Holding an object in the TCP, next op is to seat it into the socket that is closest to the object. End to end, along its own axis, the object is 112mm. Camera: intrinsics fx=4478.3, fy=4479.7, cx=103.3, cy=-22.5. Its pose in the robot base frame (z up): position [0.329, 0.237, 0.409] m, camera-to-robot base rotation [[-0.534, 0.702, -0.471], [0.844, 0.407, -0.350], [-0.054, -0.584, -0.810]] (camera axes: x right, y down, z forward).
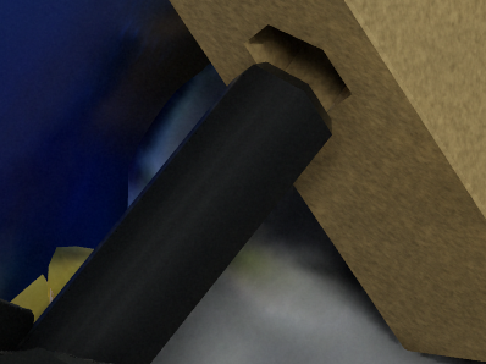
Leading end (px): (290,97)
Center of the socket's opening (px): (297,68)
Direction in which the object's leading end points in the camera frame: [0.58, -0.69, 0.43]
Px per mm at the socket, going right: 7.1
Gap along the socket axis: 4.0 mm
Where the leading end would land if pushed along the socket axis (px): (304,76)
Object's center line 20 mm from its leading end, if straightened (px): (215,201)
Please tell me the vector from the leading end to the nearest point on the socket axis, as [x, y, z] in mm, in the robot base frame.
[0.0, -1.1, 1.1]
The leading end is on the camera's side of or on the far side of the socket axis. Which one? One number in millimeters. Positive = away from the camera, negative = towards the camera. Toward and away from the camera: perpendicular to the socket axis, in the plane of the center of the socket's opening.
0.7
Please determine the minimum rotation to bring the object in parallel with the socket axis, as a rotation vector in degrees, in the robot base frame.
[0, -1, 3]
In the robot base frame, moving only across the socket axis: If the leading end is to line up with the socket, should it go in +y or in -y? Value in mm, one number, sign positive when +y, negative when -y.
-1.1
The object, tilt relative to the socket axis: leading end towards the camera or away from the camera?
Towards
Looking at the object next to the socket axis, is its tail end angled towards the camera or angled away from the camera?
Away
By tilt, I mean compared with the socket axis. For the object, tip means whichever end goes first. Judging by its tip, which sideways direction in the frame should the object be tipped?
Left
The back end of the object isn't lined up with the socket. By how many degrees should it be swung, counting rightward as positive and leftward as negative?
+3°
